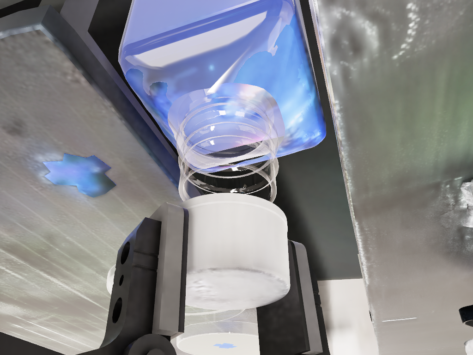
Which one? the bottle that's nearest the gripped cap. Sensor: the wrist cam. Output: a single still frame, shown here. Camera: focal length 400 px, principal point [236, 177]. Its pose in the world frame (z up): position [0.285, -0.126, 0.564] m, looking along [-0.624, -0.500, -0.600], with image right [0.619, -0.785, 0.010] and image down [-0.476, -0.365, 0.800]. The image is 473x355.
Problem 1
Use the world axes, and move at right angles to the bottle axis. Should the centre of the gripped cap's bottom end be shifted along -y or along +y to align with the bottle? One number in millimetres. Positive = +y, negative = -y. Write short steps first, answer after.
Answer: Move right ≈ 0.2 mm, along [0.60, -0.80, 0.00]
Move to the far side ≈ -5.9 mm, along [-0.80, -0.60, 0.00]
y: 0.2 × -0.8 + -5.9 × -0.6 = 3.4 mm
=> 3.4
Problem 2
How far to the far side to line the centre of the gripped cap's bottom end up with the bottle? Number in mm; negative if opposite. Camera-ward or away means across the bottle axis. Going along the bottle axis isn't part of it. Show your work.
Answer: Leading end at [226, 224], bottle at [227, 194]
Gap along the axis ≈ 8.3 mm
Pushed straight on, it lands at [226, 204]
Its miss has a component of 9.5 px to the far side
Scale that way ≈ 1.6 px/mm
Offset = 9.5 / 1.6 = 5.9 mm
=> -5.9
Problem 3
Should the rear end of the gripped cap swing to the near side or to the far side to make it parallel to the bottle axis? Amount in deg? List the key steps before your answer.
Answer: If it were straight, the gripped cap would be seen about 60° from end-on
It's seen about 62° from end-on
Its rear end leans 62 - 60 = 2° to the far side, so its leading end points to the near side
=> 2 deg to the near side
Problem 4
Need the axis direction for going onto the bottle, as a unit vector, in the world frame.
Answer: [0.00, 0.00, -1.00]
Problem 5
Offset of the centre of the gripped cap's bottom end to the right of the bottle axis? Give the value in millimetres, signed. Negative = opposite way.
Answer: -0.2
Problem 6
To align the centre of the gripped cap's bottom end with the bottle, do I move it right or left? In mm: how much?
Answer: 0.2 mm right
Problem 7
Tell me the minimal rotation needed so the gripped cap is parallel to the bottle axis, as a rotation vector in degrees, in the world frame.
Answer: [-1, 1, 0]
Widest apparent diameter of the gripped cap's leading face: 120 px
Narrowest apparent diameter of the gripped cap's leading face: 57 px
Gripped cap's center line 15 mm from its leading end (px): [226, 266]
